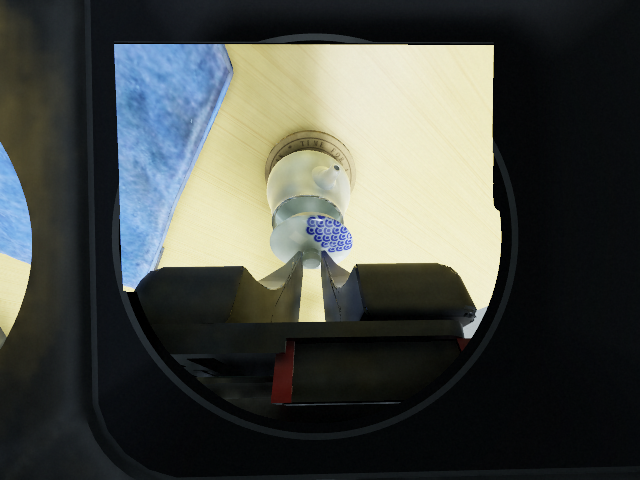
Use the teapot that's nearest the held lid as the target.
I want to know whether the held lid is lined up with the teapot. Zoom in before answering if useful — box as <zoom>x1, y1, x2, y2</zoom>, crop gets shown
<zoom>230, 130, 380, 280</zoom>
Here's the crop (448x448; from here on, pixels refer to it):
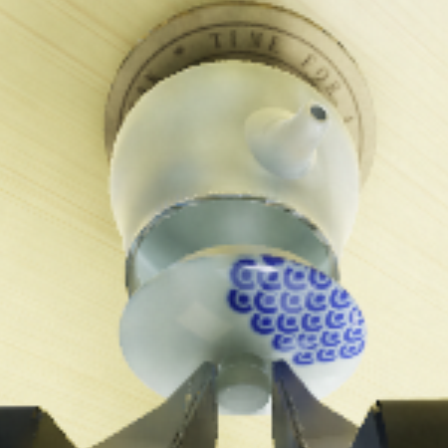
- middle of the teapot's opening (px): (233, 286)
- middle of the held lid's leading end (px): (243, 314)
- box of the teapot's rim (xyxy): [132, 200, 332, 355]
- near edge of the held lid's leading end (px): (245, 241)
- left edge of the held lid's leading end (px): (147, 312)
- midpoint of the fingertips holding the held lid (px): (242, 355)
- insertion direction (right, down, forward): [-0.02, -0.70, 0.72]
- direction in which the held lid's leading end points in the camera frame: [-0.01, -0.75, 0.66]
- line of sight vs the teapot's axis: 40°
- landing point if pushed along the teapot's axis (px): (244, 277)
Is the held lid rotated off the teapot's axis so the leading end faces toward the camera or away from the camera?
toward
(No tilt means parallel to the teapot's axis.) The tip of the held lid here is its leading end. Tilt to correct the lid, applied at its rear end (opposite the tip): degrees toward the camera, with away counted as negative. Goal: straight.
5°
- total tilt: 5°
